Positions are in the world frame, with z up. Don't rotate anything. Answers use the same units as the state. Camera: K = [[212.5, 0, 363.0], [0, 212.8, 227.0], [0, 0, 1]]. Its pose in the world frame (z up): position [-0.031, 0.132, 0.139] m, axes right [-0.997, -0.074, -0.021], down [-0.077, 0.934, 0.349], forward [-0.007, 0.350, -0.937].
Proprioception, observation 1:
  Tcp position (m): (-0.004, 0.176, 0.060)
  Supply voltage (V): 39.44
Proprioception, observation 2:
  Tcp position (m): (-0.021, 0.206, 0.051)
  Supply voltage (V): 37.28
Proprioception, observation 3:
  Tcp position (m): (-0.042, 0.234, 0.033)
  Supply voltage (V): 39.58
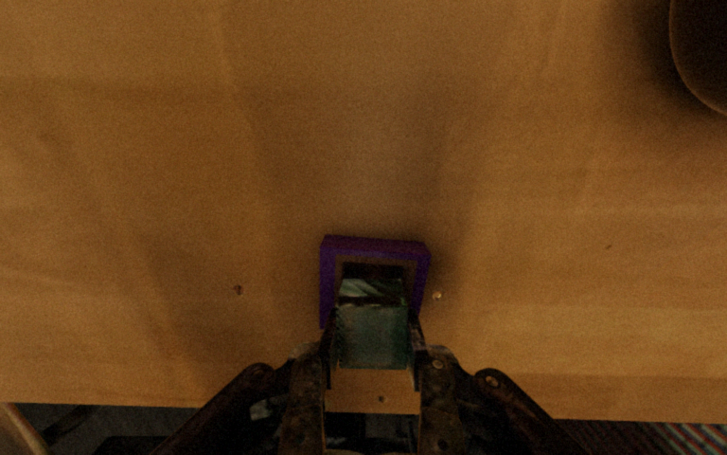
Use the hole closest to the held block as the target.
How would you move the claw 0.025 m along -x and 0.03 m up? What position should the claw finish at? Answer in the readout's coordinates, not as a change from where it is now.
(-0.067, 0.234, 0.063)
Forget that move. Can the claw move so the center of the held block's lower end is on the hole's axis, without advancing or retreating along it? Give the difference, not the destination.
(0.000, -0.006, 0.000)
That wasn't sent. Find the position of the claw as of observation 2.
(-0.021, 0.206, 0.051)
